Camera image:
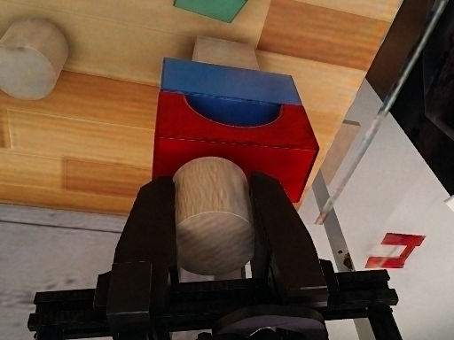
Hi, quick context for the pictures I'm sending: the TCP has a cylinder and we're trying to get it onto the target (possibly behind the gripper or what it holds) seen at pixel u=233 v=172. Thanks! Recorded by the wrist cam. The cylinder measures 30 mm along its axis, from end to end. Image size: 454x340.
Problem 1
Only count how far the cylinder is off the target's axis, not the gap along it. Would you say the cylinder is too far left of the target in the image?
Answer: Yes

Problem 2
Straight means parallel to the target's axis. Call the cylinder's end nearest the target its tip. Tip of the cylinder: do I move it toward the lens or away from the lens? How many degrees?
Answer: Toward the lens, 5°

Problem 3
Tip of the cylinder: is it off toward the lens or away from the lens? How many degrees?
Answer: Away from the lens, 5°

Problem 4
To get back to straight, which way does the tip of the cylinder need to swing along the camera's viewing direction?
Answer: Toward the camera
